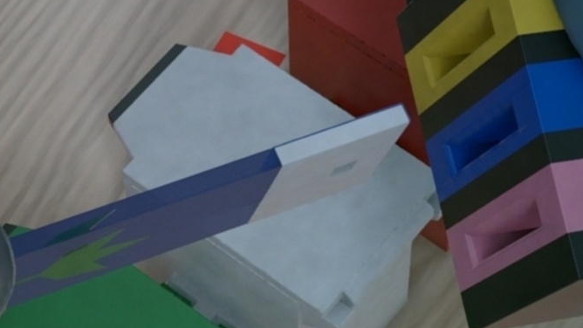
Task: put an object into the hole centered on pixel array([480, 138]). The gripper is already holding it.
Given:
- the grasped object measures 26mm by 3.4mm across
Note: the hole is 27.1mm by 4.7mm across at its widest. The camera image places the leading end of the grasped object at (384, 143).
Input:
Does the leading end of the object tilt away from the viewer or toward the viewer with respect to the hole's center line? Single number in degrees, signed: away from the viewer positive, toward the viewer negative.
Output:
0

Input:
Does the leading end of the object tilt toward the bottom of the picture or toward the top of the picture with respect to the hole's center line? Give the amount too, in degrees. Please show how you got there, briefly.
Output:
Leading end at (384, 143)
50 mm back along its center line: (94, 244)
If it were straight, that would be at (80, 186)
The difference has a component of 59.5 px toward the bottom of the picture
At about 6.62 px/mm, that's 59.5 / 6.62 = 9.0 mm
Its back end leans asin(9.0 / 50) = 10° that way, so its leading end points toward the top of the picture
Final answer: 10° up

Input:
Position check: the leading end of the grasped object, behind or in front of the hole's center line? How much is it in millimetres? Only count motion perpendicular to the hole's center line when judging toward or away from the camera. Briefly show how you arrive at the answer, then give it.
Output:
Leading end at (384, 143), hole at (480, 138)
Gap along the axis ≈ 20.6 mm
Pushed straight in, it lands at (502, 126)
Its miss has a component of 23.9 px toward the viewer
Scale that way ≈ 2.7 px/mm
Offset = 23.9 / 2.7 = 8.9 mm
Final answer: 8.9 mm in front

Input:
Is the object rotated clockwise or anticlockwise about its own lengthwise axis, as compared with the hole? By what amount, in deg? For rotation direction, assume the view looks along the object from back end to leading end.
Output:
7° anticlockwise
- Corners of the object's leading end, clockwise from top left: (402, 101), (411, 121), (367, 182), (359, 164)
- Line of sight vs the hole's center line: 65°
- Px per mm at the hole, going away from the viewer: 2.6
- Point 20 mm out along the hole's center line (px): (368, 154)
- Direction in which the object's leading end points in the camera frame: [0.91, -0.31, 0.28]
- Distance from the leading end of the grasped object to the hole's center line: 9.0 mm
